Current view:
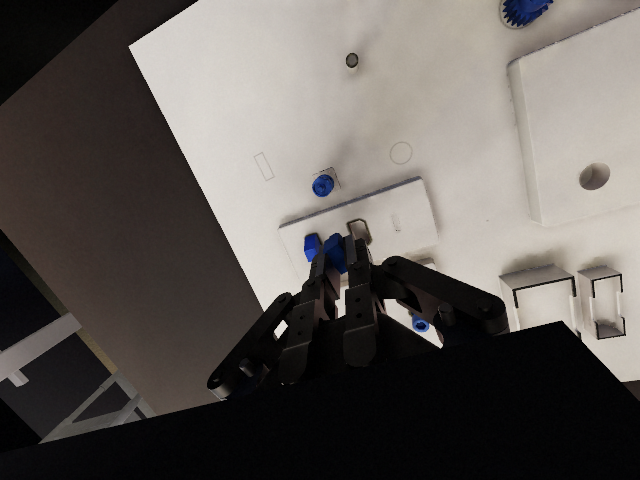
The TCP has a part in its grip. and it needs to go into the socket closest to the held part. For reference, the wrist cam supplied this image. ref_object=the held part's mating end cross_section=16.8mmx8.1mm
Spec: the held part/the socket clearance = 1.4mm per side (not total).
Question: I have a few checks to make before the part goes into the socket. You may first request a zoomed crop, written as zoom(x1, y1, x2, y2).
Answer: zoom(290, 180, 390, 280)
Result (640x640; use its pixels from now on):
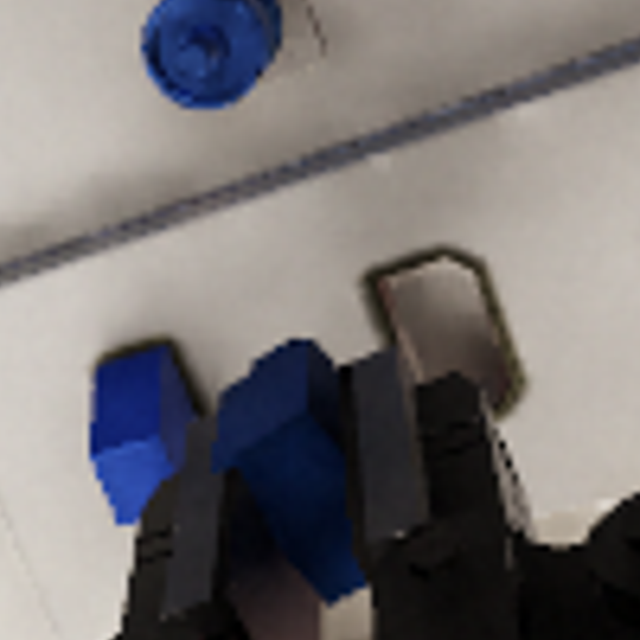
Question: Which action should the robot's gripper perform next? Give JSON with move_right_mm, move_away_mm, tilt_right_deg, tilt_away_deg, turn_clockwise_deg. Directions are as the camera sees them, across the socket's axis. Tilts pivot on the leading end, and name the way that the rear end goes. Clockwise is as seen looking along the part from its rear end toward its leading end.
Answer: {"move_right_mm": 13.9, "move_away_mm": -4.8, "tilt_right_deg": -5, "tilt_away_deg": -6, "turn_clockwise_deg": 16}
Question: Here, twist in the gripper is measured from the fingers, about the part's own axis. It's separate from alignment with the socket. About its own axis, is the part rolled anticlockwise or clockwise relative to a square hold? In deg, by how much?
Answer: Anticlockwise, 12°
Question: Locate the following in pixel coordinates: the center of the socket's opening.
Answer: (446, 341)
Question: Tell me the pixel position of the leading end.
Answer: (320, 397)
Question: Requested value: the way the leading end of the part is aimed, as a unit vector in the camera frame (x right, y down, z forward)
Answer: [0.07, -0.46, 0.89]
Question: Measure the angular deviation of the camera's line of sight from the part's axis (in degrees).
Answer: 28°
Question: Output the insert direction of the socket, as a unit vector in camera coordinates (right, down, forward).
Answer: [0.15, -0.35, 0.93]
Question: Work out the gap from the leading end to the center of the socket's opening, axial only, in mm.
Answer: 11 mm
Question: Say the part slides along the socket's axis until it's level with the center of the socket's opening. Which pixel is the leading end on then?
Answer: (327, 364)
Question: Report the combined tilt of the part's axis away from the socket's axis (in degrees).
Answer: 8°
